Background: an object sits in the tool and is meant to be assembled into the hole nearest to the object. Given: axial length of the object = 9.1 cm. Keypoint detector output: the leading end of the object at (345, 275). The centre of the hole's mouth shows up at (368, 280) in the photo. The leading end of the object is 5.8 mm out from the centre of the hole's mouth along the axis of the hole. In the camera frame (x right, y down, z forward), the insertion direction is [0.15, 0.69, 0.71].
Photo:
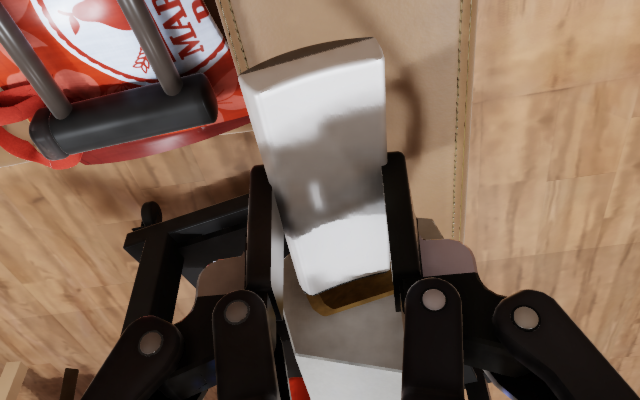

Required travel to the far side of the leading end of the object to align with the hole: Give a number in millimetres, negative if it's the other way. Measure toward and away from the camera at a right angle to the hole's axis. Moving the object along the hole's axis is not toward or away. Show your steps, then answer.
Leading end at (345, 275), hole at (368, 280)
Gap along the axis ≈ 5.8 mm
Pushed straight in, it lands at (347, 285)
Its miss has a component of 1.2 px to the near side
Scale that way ≈ 2.37 px/mm
Offset = 1.2 / 2.37 = 0.5 mm
So: +0.5
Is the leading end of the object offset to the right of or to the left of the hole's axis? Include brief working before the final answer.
Leading end at (345, 275), hole at (368, 280)
Gap along the axis ≈ 5.8 mm
Pushed straight in, it lands at (347, 285)
Its miss has a component of 21.8 px left
Scale that way ≈ 2.89 px/mm
Offset = 21.8 / 2.89 = 7.5 mm
So: left
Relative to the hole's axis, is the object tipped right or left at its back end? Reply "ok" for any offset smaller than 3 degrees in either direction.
ok
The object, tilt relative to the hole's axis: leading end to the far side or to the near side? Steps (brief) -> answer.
Leading end at (345, 275)
50 mm back along its center line: (330, 182)
If it were straight, that would be at (324, 167)
The difference has a component of 14.4 px to the near side
At about 2.5 px/mm, that's 14.4 / 2.5 = 5.8 mm
Its back end leans asin(5.8 / 50) = 7° that way, so its leading end points to the far side
So: far side
